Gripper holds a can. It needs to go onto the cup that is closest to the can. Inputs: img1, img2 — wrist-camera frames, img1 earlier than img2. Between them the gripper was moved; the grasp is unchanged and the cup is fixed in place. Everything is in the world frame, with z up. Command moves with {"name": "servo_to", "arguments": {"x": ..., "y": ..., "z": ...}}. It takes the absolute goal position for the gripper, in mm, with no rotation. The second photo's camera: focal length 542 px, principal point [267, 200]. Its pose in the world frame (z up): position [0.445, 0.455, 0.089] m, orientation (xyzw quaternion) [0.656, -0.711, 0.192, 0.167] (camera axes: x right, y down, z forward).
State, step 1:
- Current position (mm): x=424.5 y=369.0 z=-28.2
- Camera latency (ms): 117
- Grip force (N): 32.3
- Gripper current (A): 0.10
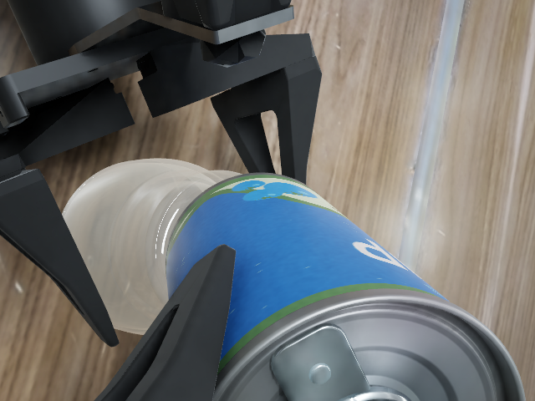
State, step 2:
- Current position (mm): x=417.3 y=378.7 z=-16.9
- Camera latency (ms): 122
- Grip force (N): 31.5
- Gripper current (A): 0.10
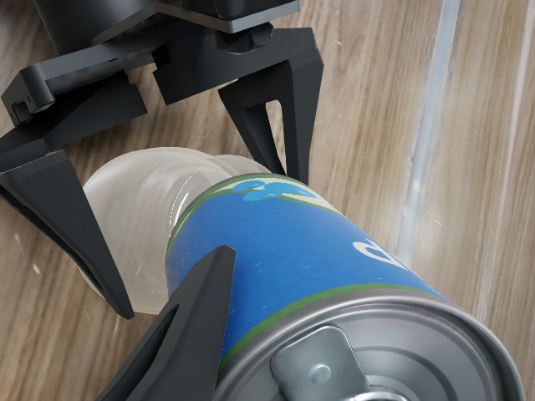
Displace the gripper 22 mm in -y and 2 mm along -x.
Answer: {"name": "servo_to", "arguments": {"x": 415.3, "y": 356.7, "z": -16.9}}
